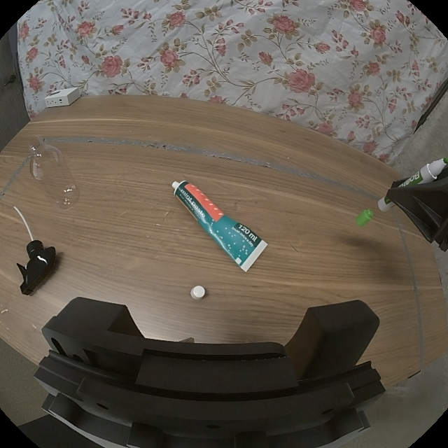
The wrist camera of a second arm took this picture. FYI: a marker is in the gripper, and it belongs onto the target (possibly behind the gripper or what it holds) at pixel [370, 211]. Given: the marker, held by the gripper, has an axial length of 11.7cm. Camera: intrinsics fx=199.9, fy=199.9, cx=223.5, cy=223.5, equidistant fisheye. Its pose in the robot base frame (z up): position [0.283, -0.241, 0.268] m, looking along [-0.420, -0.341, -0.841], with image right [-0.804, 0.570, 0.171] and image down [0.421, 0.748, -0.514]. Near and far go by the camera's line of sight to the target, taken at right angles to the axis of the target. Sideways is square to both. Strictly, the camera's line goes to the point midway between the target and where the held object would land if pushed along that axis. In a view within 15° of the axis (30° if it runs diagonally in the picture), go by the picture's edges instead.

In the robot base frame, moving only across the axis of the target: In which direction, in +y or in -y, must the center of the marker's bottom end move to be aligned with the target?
-y
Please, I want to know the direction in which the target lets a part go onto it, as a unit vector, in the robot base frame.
[0.00, 0.00, -1.00]
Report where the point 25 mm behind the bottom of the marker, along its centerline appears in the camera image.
[394, 198]
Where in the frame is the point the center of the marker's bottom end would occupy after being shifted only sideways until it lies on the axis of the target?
[381, 202]
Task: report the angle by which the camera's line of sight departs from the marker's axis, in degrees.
51 degrees
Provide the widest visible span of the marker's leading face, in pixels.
13 px
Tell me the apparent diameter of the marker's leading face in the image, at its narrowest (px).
7 px
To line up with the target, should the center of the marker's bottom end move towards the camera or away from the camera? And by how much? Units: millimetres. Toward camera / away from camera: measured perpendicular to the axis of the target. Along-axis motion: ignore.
Can't tell exactly from this view: somewhere between 8.0 mm towards and 6.0 mm away. I'd look again from closer, or from another side.
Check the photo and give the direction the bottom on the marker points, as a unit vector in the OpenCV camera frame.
[-0.02, 0.32, 0.95]
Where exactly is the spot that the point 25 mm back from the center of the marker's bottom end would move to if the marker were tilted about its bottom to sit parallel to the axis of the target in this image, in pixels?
[394, 194]
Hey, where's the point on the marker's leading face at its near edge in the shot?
[379, 208]
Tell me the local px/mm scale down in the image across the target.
0.7
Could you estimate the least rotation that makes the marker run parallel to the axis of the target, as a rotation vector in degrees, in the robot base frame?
[5, -14, 0]
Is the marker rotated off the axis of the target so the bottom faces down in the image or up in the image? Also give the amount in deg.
up, 7 degrees
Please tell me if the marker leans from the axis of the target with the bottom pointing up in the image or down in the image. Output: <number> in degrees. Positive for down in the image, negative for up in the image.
-7
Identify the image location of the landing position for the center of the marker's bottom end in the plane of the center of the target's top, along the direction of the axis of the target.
[371, 215]
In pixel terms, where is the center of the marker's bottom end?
[382, 206]
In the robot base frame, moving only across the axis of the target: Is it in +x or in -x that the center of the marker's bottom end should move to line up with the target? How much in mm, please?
Unclear from this view: somewhere between 13.0 mm -x and 0.0 mm. I'd look again from closer, or from another side.
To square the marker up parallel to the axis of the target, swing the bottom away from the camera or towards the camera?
towards
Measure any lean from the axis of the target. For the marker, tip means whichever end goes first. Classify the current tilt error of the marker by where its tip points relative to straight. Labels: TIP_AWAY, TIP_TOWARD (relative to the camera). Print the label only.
TIP_AWAY
